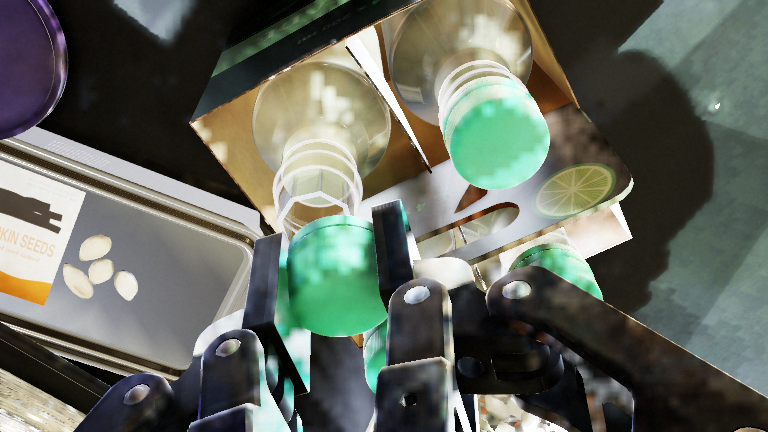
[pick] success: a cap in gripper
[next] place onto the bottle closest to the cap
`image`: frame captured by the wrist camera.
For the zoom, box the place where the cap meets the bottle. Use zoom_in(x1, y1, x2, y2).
zoom_in(220, 130, 420, 330)
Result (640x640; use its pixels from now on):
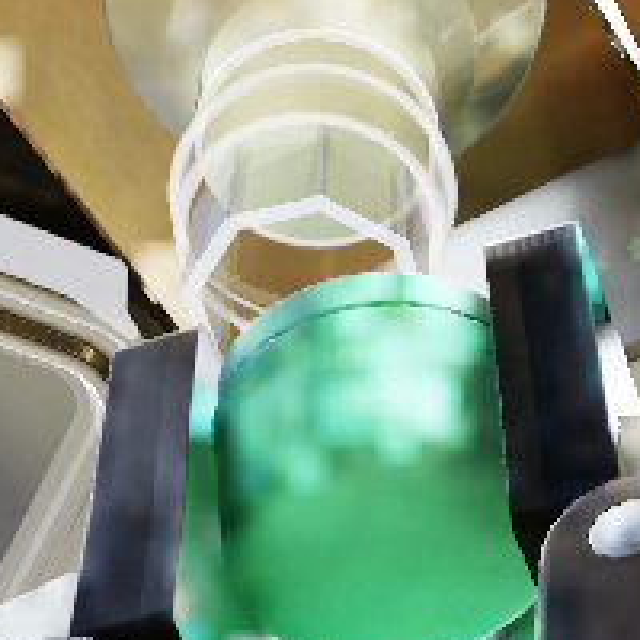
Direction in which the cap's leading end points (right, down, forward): [-0.12, -0.67, 0.73]
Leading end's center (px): x=377, y=389
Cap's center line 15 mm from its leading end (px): x=393, y=534
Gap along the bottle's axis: 13.5 mm
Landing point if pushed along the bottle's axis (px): x=378, y=300

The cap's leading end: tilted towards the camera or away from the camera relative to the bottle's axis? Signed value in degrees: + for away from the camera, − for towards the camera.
-12

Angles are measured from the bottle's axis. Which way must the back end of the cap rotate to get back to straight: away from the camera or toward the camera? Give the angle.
Toward the camera, 12°
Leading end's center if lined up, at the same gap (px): x=300, y=394

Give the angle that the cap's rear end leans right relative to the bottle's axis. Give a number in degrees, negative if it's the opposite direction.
5

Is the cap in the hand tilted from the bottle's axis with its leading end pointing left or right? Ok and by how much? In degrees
Left, 5 degrees

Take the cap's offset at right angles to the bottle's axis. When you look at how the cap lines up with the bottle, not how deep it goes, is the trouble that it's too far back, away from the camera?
No

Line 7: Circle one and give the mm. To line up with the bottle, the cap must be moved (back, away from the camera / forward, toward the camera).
Back, away from the camera, 0.7 mm

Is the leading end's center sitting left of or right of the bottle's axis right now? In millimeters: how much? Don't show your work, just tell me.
Right, 5.9 mm

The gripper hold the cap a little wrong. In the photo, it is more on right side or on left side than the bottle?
Right side
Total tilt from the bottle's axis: 13 degrees
